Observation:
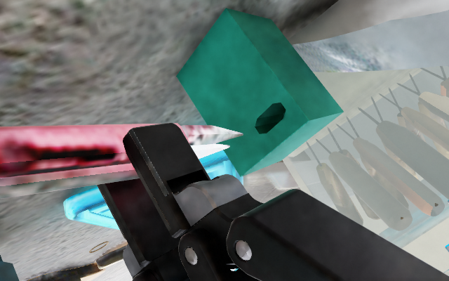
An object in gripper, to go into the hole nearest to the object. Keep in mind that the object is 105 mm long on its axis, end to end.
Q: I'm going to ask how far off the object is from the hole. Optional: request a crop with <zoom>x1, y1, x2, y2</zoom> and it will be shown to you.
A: <zoom>130, 20, 310, 200</zoom>
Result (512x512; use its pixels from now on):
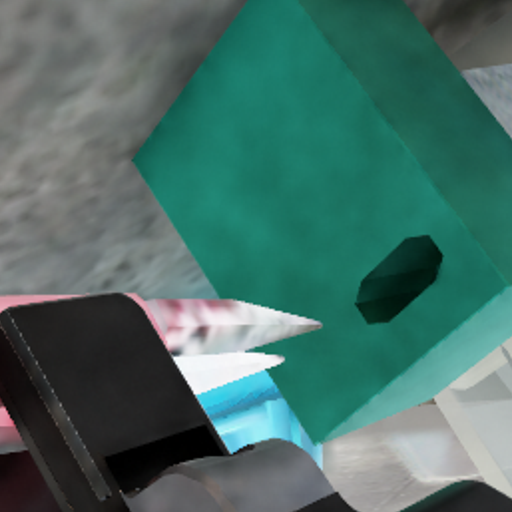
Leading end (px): (301, 342)
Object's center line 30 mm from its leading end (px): (174, 352)
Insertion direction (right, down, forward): [0.62, -0.15, 0.77]
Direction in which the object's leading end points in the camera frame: [0.67, -0.05, 0.74]
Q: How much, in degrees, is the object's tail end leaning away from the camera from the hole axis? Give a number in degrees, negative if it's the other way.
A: 2
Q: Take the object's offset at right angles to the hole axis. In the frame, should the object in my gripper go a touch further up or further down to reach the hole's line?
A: up
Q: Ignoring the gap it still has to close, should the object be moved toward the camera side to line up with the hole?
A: Yes
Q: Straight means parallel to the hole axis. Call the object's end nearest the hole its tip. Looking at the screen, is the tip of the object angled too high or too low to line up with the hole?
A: Too low
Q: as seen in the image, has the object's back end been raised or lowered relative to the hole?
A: it's been raised.
